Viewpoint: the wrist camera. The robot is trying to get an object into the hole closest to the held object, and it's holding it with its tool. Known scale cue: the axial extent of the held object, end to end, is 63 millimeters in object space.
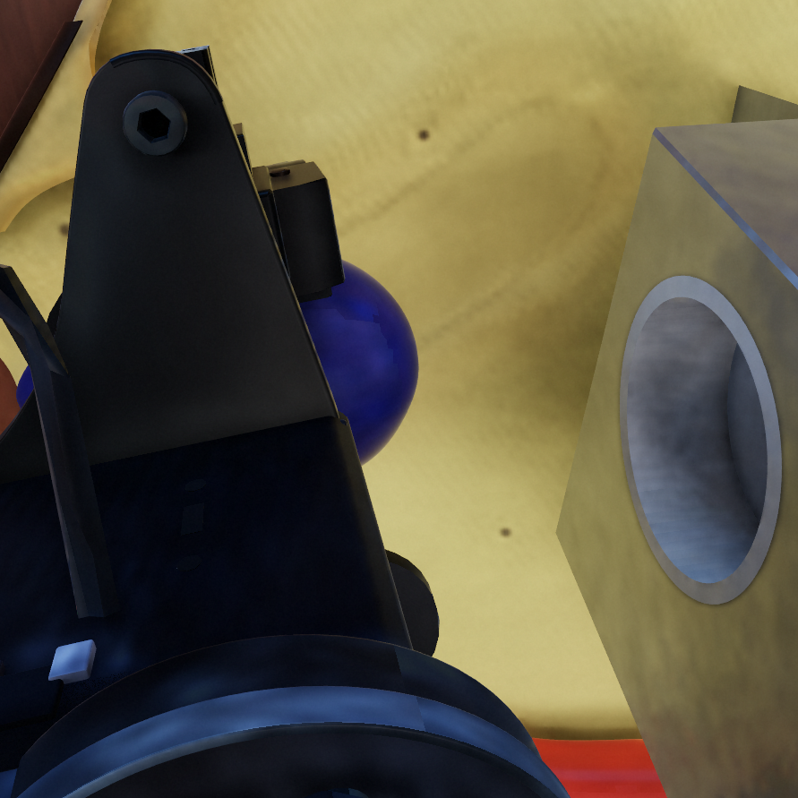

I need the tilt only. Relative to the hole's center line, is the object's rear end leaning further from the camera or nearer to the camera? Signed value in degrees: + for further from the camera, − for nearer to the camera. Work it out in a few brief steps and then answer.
If it were straight, the object would be seen about 79° from end-on
It's seen about 80° from end-on
Its rear end leans 80 - 79 = 1° further from the camera, so its leading end points nearer to the camera
Final answer: 1
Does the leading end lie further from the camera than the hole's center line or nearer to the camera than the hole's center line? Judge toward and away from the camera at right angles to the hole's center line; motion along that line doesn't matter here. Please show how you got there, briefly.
Leading end at (416, 356), hole at (685, 440)
Gap along the axis ≈ 31.6 mm
Pushed straight in, it lands at (598, 338)
Its miss has a component of 73.2 px further from the camera
Scale that way ≈ 2.86 px/mm
Offset = 73.2 / 2.86 = 25.6 mm
Final answer: further
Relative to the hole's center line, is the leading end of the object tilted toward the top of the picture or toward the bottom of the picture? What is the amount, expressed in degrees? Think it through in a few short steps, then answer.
Leading end at (416, 356)
50 mm back along its center line: (102, 391)
If it were straight, that would be at (101, 387)
The difference has a component of 4.1 px toward the bottom of the picture
At about 6.41 px/mm, that's 4.1 / 6.41 = 0.6 mm
Its rear end leans asin(0.6 / 50) = 1° that way, so its leading end points toward the top of the picture
Final answer: up, 1°
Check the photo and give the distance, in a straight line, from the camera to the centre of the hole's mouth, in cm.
13.0 cm
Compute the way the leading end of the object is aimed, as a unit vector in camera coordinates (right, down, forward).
[0.99, -0.11, 0.13]
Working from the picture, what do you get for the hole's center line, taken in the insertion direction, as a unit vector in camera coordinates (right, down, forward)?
[0.98, -0.10, 0.15]
